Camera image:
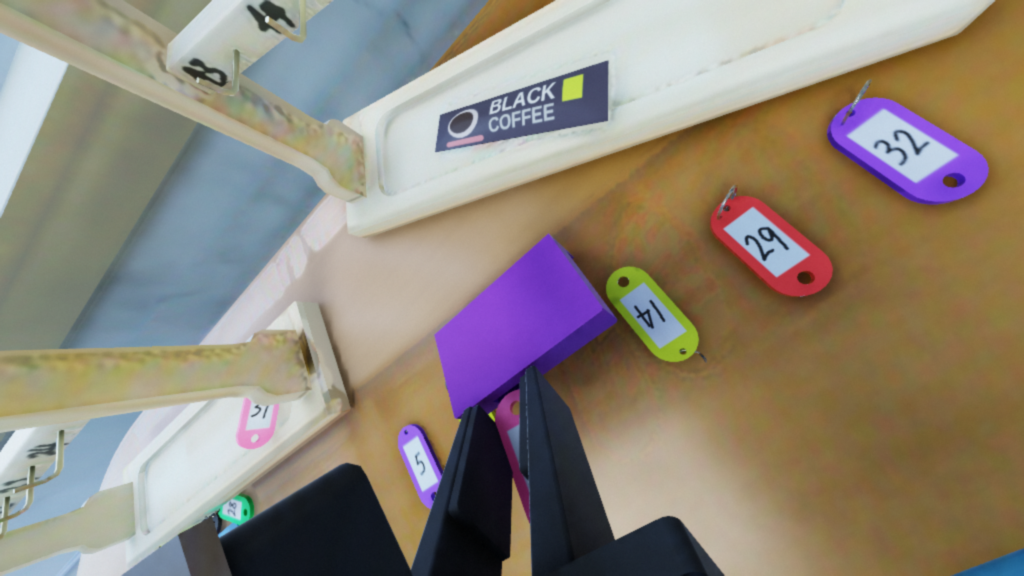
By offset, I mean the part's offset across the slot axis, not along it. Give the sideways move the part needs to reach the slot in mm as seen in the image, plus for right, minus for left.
+2.3 mm
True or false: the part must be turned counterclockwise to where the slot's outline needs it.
True
